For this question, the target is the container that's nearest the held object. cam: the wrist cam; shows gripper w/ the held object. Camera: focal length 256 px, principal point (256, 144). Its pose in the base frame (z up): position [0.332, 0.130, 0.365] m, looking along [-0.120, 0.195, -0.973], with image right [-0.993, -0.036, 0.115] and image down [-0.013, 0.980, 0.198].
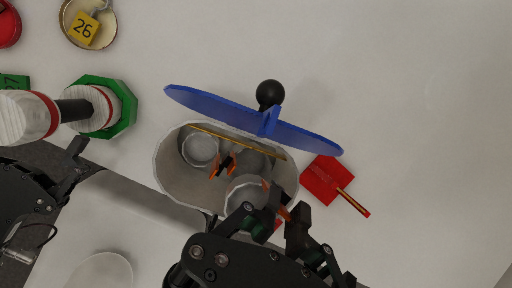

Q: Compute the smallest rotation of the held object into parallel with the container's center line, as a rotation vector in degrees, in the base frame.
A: [-7, -2, 0]

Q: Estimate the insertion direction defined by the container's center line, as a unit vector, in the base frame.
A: [0.00, 0.00, -1.00]

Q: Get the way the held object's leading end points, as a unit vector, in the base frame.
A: [-0.04, 0.12, -0.99]

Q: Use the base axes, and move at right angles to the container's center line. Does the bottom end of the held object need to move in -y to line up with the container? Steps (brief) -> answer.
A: Move right ≈ 8.1 mm, along [-0.96, -0.27, 0.00]
Move away from the camera ≈ -1.9 mm, along [-0.27, 0.96, 0.00]
y: 8.1 × -0.27 + -1.9 × 0.96 = -4.0 mm
Answer: yes

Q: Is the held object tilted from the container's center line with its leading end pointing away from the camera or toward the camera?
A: away

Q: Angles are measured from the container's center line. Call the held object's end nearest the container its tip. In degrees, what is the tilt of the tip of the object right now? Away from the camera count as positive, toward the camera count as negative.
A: +7°

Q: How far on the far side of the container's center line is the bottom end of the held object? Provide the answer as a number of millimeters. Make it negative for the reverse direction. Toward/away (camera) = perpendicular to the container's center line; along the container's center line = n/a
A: 1.9

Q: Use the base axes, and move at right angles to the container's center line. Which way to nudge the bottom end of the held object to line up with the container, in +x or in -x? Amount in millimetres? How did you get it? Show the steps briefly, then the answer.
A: Move right ≈ 8.1 mm, along [-0.96, -0.27, 0.00]
Move away from the camera ≈ -1.9 mm, along [-0.27, 0.96, 0.00]
x: 8.1 × -0.96 + -1.9 × -0.27 = -7.3 mm
Answer: 7.3 mm -x

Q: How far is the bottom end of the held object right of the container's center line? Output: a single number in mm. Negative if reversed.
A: -8.1

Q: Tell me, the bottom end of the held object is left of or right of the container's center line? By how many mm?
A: 8.1 mm left

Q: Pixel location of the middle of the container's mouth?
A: (249, 170)

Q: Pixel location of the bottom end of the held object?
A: (248, 196)

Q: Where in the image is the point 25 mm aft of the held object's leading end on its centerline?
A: (250, 204)

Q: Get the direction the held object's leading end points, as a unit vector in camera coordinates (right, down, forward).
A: [-0.08, -0.08, 0.99]

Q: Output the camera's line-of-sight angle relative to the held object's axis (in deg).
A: 16

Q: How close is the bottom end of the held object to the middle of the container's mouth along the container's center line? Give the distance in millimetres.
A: Unclear from this far: roughly 63 to 97 mm. A closer look would settle it.

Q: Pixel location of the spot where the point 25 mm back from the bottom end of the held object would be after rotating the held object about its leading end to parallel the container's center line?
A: (251, 208)

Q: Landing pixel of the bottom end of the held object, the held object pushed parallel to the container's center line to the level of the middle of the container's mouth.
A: (243, 173)
